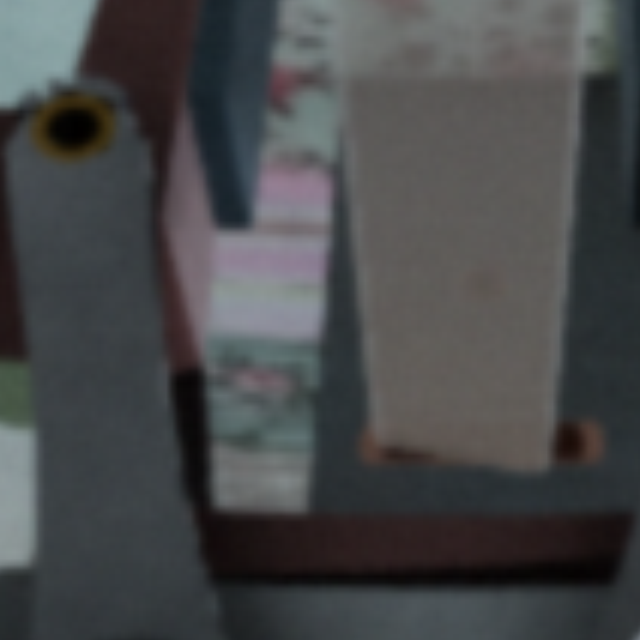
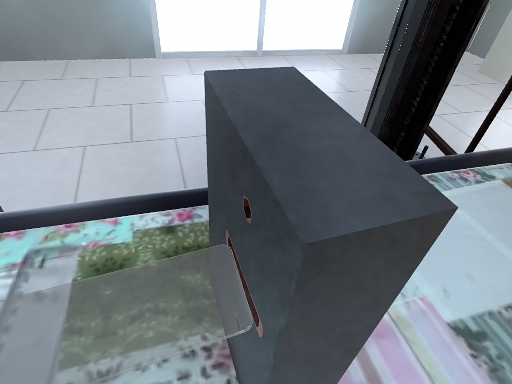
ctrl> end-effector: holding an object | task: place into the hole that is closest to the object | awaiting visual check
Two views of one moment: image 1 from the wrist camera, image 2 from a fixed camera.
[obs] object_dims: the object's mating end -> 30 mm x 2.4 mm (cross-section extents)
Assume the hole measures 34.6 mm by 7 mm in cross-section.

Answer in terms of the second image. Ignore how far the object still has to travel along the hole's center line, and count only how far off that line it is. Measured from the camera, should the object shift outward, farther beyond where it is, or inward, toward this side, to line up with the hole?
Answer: Outward

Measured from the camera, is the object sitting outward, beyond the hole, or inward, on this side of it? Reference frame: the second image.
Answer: Inward

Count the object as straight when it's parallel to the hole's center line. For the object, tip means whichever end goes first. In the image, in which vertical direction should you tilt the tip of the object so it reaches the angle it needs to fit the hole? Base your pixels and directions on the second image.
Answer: Down

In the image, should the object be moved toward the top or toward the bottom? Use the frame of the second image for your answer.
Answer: Top

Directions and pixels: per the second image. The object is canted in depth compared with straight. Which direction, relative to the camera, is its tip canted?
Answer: Toward the camera

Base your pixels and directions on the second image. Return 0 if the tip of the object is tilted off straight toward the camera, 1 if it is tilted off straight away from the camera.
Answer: 0

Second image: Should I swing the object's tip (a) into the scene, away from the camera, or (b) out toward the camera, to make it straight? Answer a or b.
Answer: a
